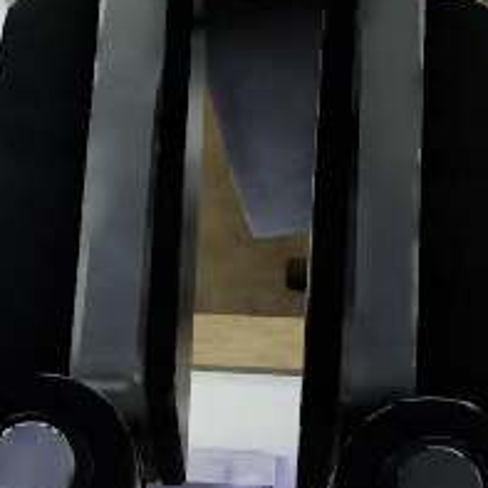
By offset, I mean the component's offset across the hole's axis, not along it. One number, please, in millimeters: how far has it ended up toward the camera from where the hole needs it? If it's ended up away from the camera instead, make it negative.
-1 mm
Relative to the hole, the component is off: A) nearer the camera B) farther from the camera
B
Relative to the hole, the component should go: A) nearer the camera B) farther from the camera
A
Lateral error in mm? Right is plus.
-7 mm
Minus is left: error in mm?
-7 mm
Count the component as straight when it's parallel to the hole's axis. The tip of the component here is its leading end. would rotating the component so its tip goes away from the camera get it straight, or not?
no
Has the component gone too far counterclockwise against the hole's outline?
Yes
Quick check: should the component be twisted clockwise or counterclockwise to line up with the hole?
clockwise
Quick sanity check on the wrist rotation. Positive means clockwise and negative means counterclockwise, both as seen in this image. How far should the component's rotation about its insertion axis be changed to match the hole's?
12°
